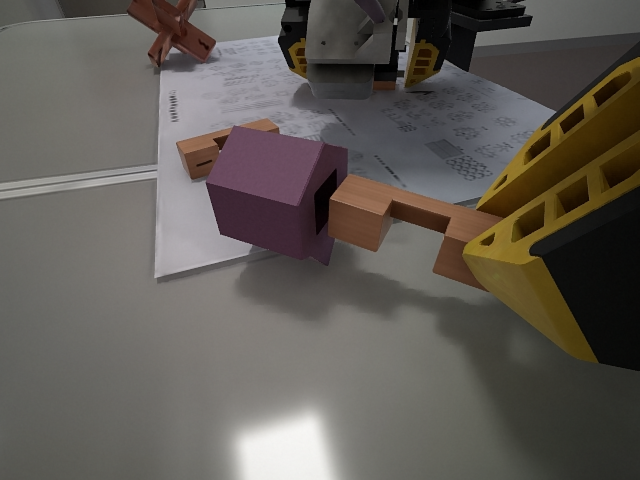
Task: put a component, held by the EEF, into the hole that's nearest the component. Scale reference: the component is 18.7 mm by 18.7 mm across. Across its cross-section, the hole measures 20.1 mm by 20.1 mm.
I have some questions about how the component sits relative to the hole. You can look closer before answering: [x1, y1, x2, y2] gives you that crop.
[260, 70, 490, 300]
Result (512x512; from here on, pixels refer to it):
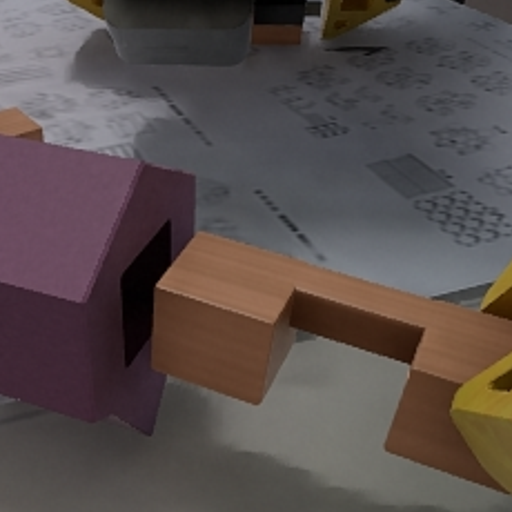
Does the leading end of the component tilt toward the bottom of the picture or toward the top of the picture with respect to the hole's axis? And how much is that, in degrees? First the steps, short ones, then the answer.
Leading end at (173, 299)
30 mm back along its center line: (339, 352)
If it were straight, that would be at (342, 341)
The difference has a component of 11.3 px toward the bottom of the picture
At about 6.15 px/mm, that's 11.3 / 6.15 = 1.8 mm
Its tail end leans asin(1.8 / 30) = 3° that way, so its leading end points toward the top of the picture
Answer: up, 3°
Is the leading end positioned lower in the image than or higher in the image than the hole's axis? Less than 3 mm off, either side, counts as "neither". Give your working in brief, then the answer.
Leading end at (173, 299), hole at (148, 293)
Gap along the axis ≈ 4.7 mm
Pushed straight in, it lands at (149, 293)
Its miss has a component of 0.6 px toward the top of the picture
Scale that way ≈ 5.68 px/mm
Offset = 0.6 / 5.68 = 0.1 mm
Answer: neither
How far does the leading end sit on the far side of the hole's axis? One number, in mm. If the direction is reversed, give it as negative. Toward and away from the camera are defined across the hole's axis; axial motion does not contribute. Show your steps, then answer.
Leading end at (173, 299), hole at (148, 293)
Gap along the axis ≈ 4.7 mm
Pushed straight in, it lands at (149, 293)
Its miss has a component of 0.9 px to the far side
Scale that way ≈ 2.0 px/mm
Offset = 0.9 / 2.0 = 0.4 mm
Answer: 0.4
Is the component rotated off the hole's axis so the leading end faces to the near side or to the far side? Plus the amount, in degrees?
near side, 2°
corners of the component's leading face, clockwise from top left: (198, 227), (190, 311), (148, 370), (152, 285)
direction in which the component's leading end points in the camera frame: [-0.90, -0.32, 0.31]
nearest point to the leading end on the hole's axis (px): (172, 299)
